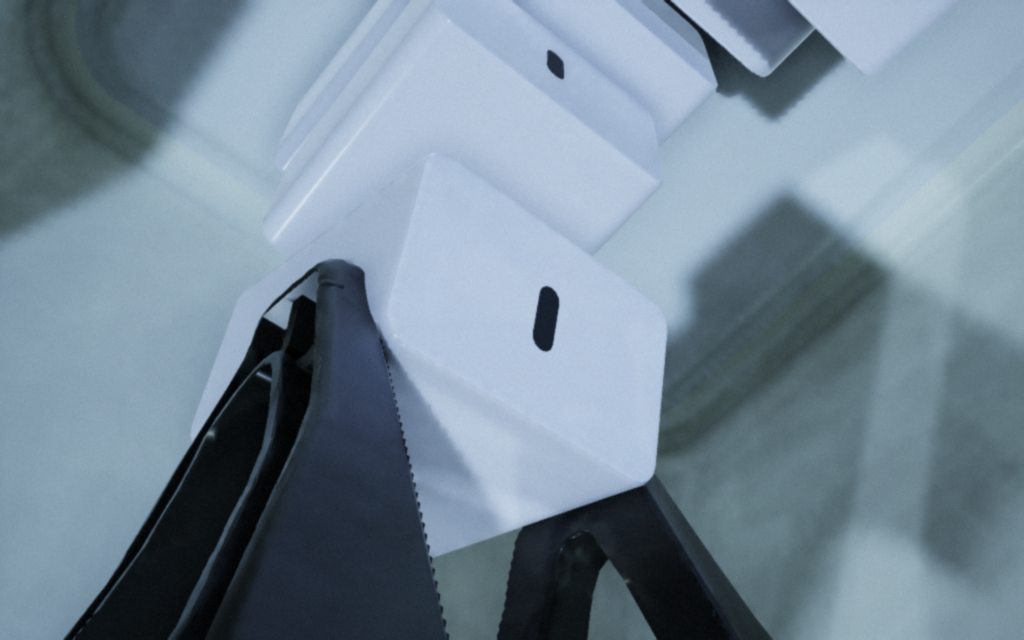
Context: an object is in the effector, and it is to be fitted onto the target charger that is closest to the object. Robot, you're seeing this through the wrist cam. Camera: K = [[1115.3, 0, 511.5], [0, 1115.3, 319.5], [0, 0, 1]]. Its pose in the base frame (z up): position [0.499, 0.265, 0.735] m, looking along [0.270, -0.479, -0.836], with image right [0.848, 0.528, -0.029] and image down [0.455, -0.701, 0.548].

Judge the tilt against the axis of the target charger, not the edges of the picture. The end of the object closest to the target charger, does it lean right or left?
It leans right.
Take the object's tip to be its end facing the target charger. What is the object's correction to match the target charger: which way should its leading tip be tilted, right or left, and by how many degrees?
Left, 4 degrees
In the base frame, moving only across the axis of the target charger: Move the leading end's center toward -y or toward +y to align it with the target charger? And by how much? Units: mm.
4 mm +y
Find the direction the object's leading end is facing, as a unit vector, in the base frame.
[-0.08, 0.37, -0.93]
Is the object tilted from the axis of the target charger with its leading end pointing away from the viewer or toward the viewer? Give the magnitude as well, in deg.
22 degrees toward
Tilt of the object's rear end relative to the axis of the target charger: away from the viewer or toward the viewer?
Away
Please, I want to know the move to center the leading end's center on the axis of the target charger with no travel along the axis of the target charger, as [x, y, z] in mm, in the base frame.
[-2.3, 3.9, 0.0]
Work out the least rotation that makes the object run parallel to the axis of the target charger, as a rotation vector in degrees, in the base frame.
[-22, -5, 0]
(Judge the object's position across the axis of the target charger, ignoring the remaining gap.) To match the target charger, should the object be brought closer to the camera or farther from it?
Closer
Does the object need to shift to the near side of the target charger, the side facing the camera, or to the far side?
near
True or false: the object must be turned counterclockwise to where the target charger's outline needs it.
True
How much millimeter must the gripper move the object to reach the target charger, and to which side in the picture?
1 mm to the left
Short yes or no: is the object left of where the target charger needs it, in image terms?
No
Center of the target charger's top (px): (457, 213)
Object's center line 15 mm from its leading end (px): (427, 392)
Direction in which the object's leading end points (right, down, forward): [0.15, -0.81, 0.57]
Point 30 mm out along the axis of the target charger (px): (439, 334)
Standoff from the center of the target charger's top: 14 mm
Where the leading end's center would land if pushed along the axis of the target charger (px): (457, 241)
